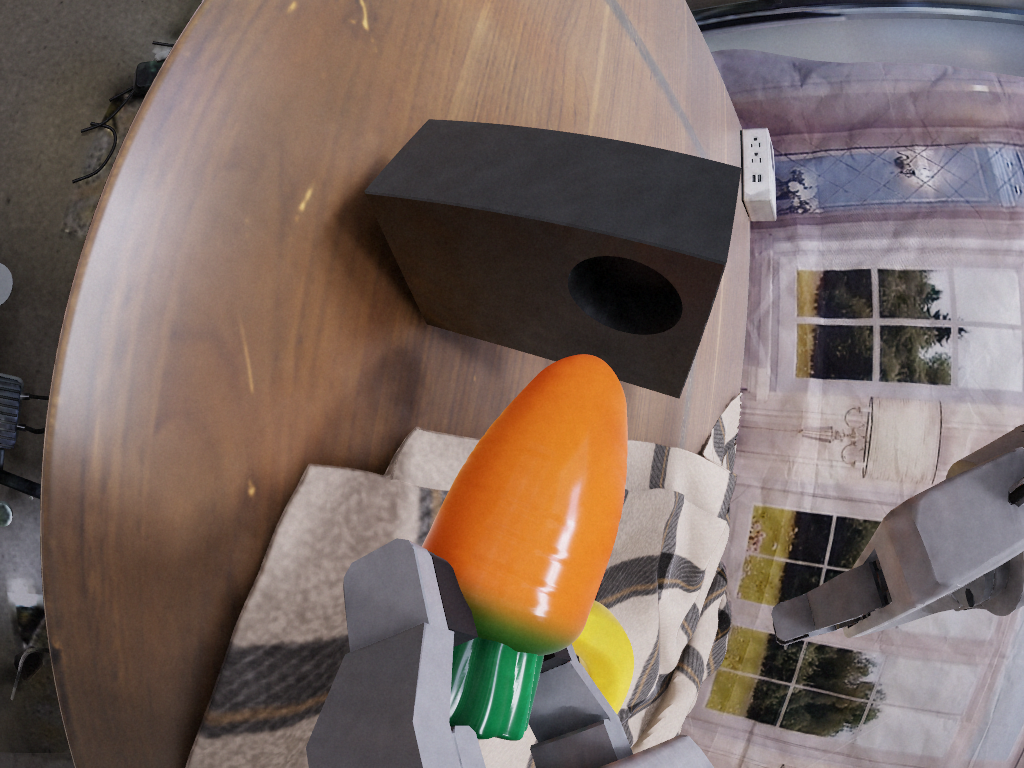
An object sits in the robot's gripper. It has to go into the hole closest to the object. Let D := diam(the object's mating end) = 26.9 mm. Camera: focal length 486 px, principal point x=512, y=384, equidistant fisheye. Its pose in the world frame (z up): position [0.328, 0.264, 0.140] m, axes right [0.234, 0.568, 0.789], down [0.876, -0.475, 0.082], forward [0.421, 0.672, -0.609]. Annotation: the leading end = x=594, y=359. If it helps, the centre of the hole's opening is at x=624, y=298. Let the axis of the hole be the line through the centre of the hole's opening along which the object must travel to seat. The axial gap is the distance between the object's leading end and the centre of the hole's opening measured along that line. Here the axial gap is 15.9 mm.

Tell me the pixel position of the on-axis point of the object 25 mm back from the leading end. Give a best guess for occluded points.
x=561, y=445

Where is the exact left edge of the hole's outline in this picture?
x=568, y=277

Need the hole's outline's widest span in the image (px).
119

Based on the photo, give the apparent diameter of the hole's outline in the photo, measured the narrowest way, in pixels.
71

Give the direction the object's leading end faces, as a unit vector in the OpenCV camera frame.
[0.38, -0.83, 0.40]

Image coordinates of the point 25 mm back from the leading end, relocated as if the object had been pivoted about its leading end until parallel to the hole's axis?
x=560, y=445

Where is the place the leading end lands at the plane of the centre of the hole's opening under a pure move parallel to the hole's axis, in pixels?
x=612, y=312

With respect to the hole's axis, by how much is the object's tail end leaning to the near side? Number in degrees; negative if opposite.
0

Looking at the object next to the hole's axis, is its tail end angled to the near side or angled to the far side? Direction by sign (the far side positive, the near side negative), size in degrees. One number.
0

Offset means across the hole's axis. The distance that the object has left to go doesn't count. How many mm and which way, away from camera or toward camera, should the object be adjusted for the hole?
7.9 mm toward the camera.

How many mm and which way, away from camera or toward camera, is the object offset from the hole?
7.9 mm away from the camera.

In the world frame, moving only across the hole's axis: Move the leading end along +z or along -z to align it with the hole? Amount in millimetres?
5.7 mm +z

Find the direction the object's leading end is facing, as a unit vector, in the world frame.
[-0.47, 0.88, -0.01]

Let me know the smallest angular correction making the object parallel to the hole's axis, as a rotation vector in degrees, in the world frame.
[0, 0, 0]

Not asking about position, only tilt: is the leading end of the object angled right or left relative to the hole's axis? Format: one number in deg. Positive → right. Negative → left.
0
